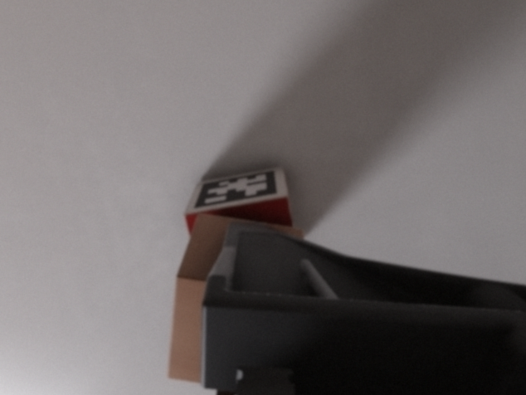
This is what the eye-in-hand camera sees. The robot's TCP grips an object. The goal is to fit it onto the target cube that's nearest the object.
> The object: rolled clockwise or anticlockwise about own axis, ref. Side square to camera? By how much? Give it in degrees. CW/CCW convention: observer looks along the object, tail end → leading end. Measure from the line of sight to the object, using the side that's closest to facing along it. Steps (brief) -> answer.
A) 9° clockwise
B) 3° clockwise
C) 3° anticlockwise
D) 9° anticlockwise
Across its leading end, its midline runs from (193, 257) to (295, 273)
Square to the camera, that would run from (193, 259) to (295, 271)
So it's rolled about 3° clockwise
Final answer: B
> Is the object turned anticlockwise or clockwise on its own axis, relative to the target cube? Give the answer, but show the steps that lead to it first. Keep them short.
Across its leading end, its midline runs from (193, 257) to (295, 273)
Matched to the target cube, that would run from (194, 272) to (295, 257)
So it's rolled about 20° clockwise
Final answer: Clockwise
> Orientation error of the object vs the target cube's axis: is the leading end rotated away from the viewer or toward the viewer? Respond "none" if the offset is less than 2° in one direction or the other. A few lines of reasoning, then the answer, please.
Leading end at (244, 265)
10 mm back along its center line: (242, 279)
If it were straight, that would be at (243, 278)
The difference has a component of 1.8 px away from the viewer
At about 2.46 px/mm, that's 1.8 / 2.46 = 0.7 mm
Its tail end leans asin(0.7 / 10) = 4° that way, so its leading end points toward the viewer
Final answer: Toward
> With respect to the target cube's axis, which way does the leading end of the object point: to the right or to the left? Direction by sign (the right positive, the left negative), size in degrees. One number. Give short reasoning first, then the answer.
Leading end at (244, 265)
10 mm back along its center line: (242, 279)
If it were straight, that would be at (243, 278)
The difference has a component of 0.7 px to the left
At about 2.78 px/mm, that's 0.7 / 2.78 = 0.3 mm
Its tail end leans asin(0.3 / 10) = 2° that way, so its leading end points to the right
Final answer: 2
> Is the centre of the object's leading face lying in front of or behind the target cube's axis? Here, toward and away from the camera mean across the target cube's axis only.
Behind
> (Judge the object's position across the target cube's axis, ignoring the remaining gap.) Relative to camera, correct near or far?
Near
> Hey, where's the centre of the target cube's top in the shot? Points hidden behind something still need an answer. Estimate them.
(245, 253)
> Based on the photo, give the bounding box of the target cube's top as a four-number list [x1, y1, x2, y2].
[181, 194, 306, 306]
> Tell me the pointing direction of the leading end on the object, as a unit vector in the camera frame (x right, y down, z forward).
[0.08, -0.39, 0.92]
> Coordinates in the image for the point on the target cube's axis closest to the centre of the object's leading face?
(245, 256)
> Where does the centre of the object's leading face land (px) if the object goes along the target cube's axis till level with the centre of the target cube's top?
(244, 262)
